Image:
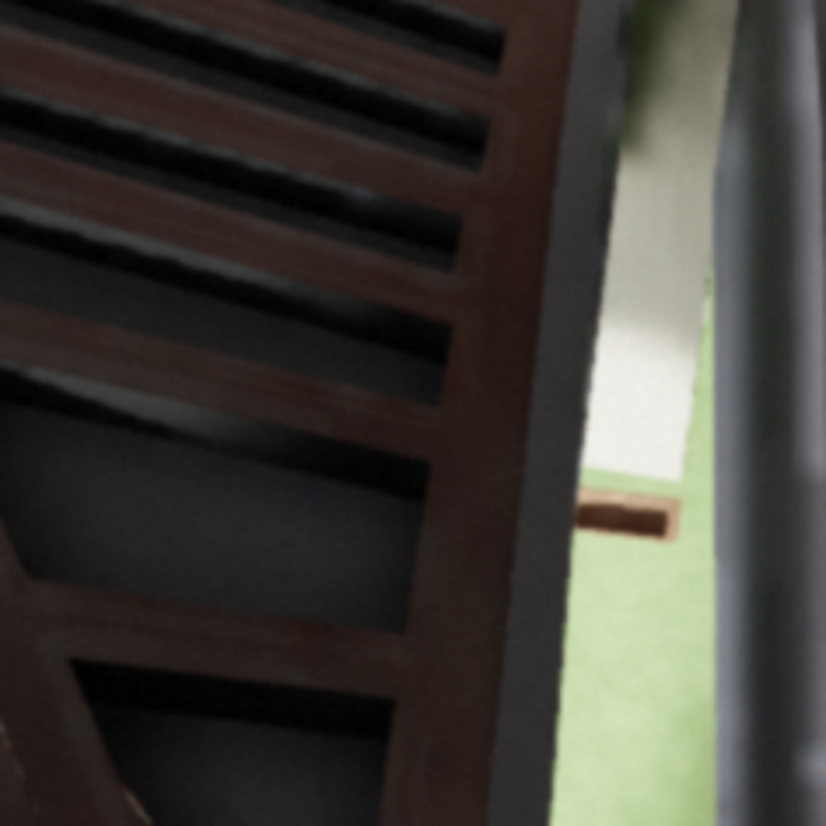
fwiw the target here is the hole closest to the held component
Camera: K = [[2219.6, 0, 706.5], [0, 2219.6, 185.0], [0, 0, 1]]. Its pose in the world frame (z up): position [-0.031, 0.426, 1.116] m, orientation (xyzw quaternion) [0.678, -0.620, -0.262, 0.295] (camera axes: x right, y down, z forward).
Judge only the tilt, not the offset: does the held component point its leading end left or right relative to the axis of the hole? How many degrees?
0 deg
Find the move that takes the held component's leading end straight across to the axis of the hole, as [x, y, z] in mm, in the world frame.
[0.0, 0.3, -5.5]
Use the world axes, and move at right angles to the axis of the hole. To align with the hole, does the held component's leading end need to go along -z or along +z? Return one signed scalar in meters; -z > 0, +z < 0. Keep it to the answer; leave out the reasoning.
0.006
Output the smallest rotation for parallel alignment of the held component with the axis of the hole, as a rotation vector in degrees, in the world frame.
[0, -5, 0]
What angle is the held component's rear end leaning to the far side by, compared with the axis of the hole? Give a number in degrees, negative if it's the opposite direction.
5
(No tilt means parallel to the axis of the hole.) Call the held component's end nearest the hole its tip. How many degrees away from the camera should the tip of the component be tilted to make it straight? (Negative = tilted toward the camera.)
5°
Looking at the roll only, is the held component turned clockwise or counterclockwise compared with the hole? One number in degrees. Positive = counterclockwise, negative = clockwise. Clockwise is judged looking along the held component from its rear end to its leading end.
-3
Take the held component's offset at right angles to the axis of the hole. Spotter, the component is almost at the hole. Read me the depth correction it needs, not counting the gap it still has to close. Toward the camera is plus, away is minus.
-5 mm
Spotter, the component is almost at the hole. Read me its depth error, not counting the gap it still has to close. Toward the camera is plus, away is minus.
+5 mm
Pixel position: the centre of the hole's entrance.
(612, 512)
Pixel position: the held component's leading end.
(631, 464)
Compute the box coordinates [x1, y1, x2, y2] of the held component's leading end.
[577, 445, 684, 483]
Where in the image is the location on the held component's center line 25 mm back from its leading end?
(676, 87)
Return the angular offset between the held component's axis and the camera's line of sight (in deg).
42 deg
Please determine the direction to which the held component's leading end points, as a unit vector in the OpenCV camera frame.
[-0.10, 0.75, 0.65]
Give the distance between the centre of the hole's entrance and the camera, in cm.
12.9 cm
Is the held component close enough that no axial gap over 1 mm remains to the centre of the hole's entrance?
no
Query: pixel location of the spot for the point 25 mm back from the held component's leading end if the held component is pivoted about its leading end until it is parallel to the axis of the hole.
(671, 122)
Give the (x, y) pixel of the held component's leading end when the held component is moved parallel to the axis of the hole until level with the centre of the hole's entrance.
(615, 595)
